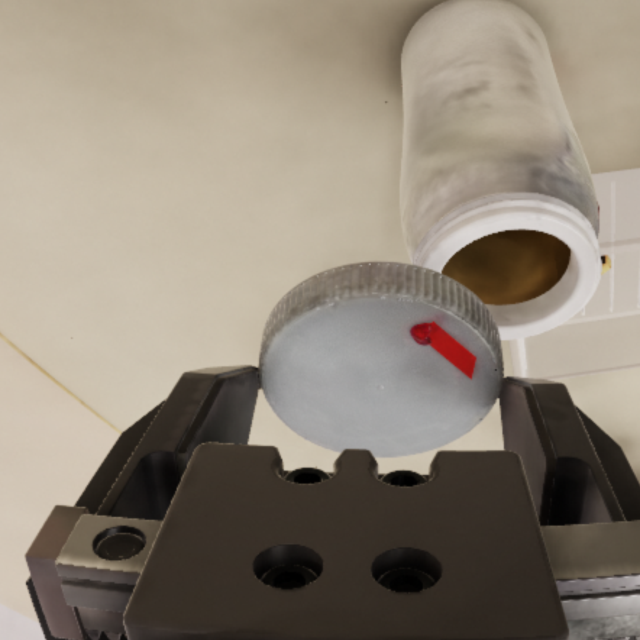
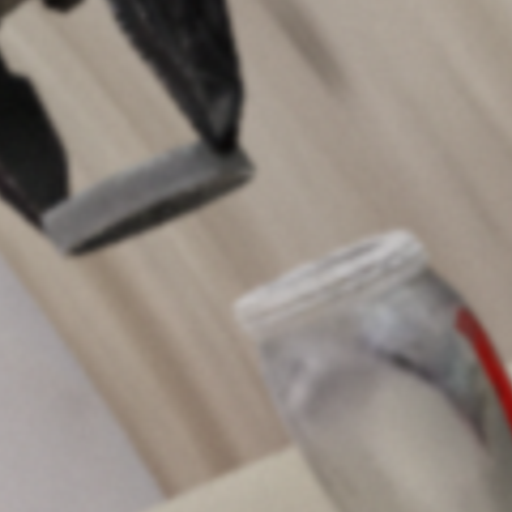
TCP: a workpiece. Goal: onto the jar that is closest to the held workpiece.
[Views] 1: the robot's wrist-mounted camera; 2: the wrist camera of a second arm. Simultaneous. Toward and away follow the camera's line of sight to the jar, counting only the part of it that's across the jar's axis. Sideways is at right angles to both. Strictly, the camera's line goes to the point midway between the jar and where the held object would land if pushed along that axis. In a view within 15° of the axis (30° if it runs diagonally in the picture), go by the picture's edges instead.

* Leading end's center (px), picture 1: (381, 354)
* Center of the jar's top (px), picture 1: (509, 283)
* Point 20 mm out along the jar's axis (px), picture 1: (518, 348)
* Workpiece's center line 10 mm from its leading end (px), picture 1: (380, 389)
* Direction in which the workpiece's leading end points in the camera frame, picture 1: [-0.05, -0.60, 0.80]
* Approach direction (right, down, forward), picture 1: [-0.05, -0.68, 0.73]
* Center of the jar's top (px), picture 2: (319, 266)
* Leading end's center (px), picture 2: (159, 214)
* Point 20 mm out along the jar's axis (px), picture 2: (264, 181)
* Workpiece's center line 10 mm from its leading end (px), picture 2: (135, 176)
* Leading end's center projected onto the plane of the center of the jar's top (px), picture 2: (221, 305)
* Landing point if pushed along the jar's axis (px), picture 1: (382, 275)
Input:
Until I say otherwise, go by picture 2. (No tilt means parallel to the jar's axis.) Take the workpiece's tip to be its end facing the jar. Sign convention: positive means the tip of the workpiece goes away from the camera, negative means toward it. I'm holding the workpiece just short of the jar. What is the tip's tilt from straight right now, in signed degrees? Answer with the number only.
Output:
-5.4
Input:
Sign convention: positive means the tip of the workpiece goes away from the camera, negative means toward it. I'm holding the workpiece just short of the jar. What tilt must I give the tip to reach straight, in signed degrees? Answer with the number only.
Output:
5.4
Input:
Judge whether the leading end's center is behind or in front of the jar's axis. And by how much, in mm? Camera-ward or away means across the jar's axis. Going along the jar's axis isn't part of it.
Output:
17.5 mm behind
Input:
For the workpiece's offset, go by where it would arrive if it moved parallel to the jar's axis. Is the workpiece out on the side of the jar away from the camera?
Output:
Yes
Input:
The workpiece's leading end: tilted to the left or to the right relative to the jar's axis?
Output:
Left
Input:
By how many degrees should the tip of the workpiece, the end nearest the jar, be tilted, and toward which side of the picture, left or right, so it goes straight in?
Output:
3.3° to the right
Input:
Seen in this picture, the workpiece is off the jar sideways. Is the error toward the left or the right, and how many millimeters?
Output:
Toward the left, 24.5 mm
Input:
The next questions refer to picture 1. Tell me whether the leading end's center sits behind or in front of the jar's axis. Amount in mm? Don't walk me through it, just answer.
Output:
5.3 mm in front
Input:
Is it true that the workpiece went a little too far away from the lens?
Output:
No
